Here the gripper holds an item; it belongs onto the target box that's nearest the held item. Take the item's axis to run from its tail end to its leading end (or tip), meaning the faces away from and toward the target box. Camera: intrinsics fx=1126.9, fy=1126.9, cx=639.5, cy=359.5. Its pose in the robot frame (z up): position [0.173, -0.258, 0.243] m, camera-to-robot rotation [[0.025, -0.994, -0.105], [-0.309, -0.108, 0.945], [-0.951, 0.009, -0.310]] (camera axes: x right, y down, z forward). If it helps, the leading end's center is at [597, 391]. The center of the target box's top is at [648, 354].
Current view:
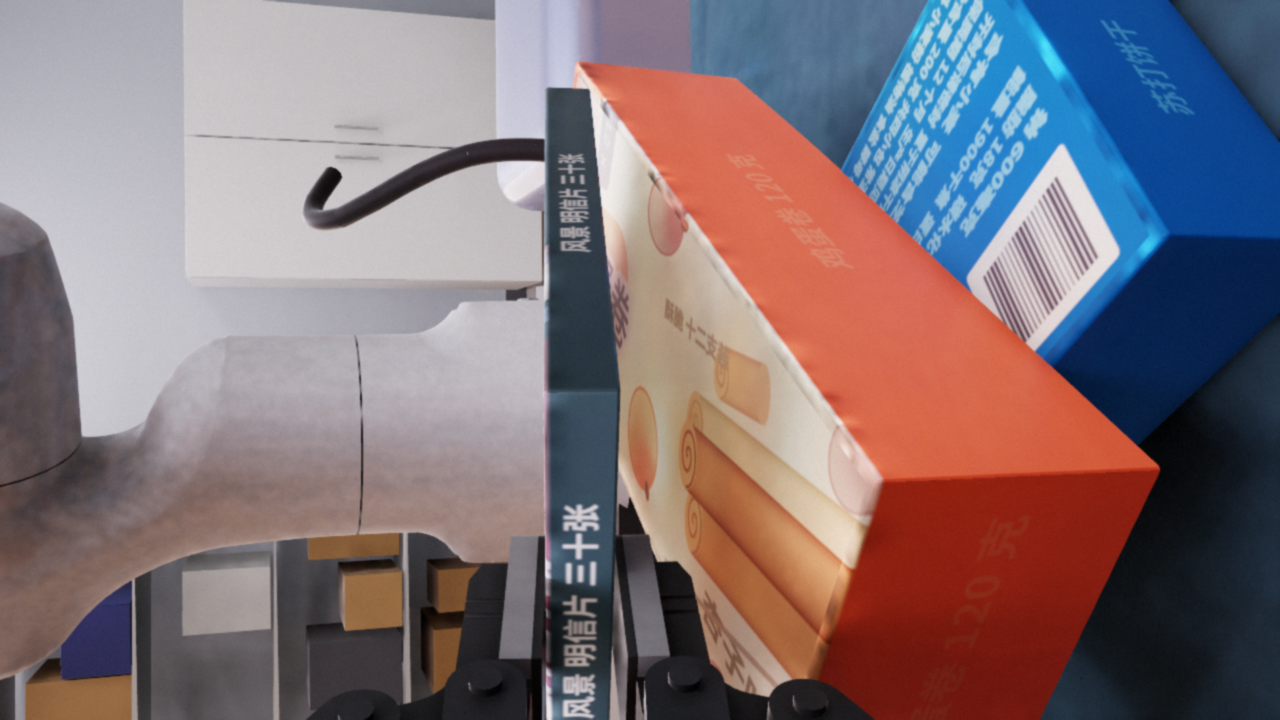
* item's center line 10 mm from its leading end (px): [554, 391]
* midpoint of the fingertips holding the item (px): [579, 599]
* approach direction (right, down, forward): [0.95, -0.01, 0.31]
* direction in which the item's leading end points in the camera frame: [1.00, -0.01, 0.08]
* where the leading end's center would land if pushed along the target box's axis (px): [688, 389]
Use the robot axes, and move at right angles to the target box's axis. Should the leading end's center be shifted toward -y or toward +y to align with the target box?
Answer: +y
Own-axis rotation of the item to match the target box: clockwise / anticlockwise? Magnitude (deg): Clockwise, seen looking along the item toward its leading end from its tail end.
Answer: 0.0 degrees
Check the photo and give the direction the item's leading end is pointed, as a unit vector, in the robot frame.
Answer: [0.02, -0.23, -0.97]
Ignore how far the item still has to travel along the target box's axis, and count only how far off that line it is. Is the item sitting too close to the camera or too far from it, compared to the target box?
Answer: Too close
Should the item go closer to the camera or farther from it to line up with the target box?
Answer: Farther
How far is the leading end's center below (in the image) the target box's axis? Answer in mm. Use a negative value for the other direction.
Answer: 8.9
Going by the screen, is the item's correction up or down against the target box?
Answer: The correction is up on the screen.
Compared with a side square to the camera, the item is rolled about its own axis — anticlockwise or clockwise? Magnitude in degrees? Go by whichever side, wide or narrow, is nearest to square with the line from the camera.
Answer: 33.1 degrees clockwise
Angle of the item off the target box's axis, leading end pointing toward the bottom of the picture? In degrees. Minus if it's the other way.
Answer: 0.4
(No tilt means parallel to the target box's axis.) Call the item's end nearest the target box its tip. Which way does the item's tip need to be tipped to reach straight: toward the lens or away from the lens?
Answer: Away from the lens, by 13.5°.
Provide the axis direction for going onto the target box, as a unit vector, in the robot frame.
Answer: [0.00, 0.00, -1.00]
